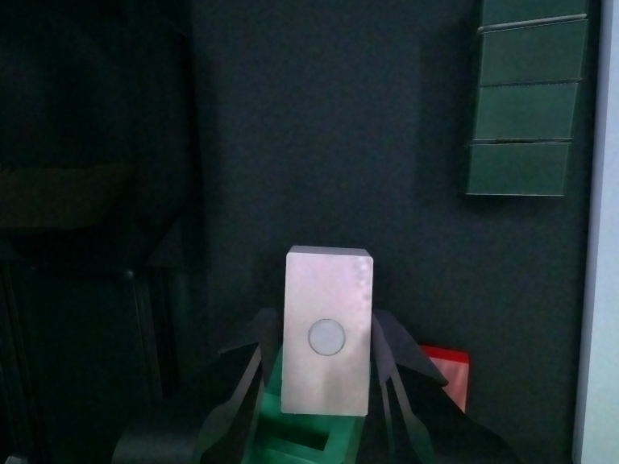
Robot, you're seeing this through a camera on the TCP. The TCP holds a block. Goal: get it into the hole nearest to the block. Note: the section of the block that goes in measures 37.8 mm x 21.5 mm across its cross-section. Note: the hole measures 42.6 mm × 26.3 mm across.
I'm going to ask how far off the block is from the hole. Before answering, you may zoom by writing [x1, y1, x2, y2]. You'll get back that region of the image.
[130, 104, 490, 464]
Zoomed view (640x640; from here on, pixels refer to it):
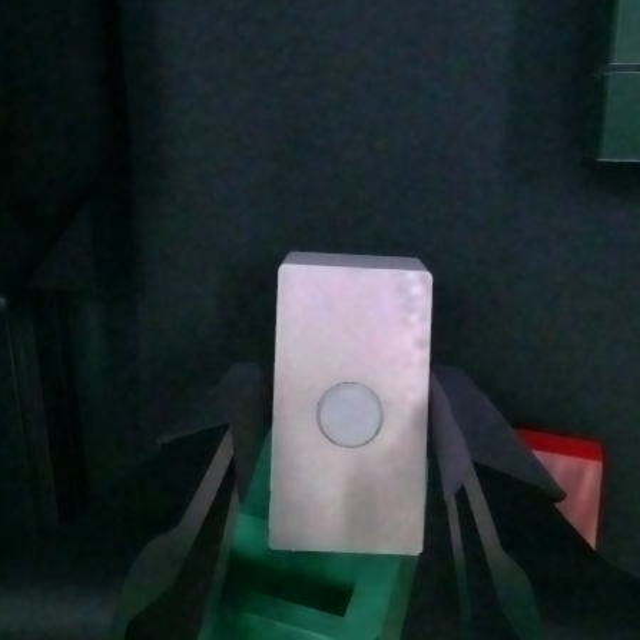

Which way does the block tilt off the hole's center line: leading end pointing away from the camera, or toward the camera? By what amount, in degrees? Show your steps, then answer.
If it were straight, the block would be seen about 54° from end-on
It's seen about 58° from end-on
Its tail end leans 58 - 54 = 4° away from the camera, so its leading end points toward the camera
=> toward, 4 deg

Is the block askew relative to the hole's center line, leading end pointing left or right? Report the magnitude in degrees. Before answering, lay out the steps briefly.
Leading end at (343, 528)
50 mm back along its center line: (352, 342)
If it were straight, that would be at (349, 347)
The difference has a component of 3.5 px right
At about 4.0 px/mm, that's 3.5 / 4.0 = 0.9 mm
Its tail end leans asin(0.9 / 50) = 1° that way, so its leading end points left
=> left, 1 deg

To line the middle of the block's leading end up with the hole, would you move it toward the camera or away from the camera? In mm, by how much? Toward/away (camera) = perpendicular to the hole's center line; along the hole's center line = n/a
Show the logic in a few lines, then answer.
Leading end at (343, 528), hole at (281, 558)
Gap along the axis ≈ 11.4 mm
Pushed straight in, it lands at (341, 567)
Its miss has a component of 7.4 px toward the camera
Scale that way ≈ 2.71 px/mm
Offset = 7.4 / 2.71 = 2.7 mm
=> away, 2.7 mm

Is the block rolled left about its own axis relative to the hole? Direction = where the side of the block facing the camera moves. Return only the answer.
no

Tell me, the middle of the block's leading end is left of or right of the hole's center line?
right

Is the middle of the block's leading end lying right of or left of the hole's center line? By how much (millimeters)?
right, 16.1 mm
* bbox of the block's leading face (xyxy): [267, 501, 419, 560]
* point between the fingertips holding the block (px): (351, 375)
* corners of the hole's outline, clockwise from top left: (231, 511), (369, 545), (344, 617), (186, 572)
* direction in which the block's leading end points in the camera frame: [-0.05, 0.99, 0.10]
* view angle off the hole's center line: 51 deg
